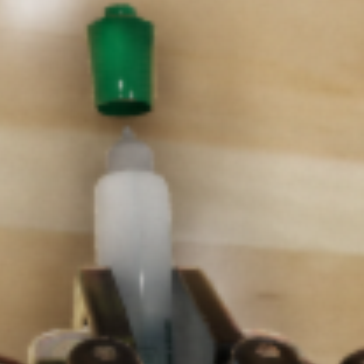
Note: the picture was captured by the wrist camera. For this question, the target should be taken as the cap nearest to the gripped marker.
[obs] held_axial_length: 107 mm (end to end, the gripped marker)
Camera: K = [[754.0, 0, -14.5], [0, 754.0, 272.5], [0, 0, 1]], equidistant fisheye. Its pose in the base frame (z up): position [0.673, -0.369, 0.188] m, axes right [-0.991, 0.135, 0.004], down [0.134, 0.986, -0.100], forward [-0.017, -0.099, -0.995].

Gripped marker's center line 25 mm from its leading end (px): (132, 222)
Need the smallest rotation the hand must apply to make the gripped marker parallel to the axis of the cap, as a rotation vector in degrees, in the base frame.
[-11, 2, 0]
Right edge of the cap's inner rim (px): (151, 107)
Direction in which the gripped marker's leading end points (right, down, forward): [0.01, -0.96, 0.29]
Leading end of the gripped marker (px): (126, 127)
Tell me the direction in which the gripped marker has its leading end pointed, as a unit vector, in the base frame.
[-0.15, -0.97, -0.20]
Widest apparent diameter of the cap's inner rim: 54 px
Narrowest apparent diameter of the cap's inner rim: 17 px
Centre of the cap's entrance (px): (124, 108)
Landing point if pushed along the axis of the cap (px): (126, 105)
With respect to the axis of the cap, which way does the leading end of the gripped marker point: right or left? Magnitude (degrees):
2° left
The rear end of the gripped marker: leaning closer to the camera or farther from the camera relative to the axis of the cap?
Closer
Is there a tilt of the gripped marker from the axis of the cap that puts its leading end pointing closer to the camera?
No
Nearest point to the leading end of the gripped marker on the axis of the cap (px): (124, 129)
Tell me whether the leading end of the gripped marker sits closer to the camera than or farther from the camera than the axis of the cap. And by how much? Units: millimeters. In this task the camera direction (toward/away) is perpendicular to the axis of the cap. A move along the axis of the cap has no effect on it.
Unclear from this view: somewhere between 8.0 mm closer and 4.0 mm farther. A closer look or another angle would help.
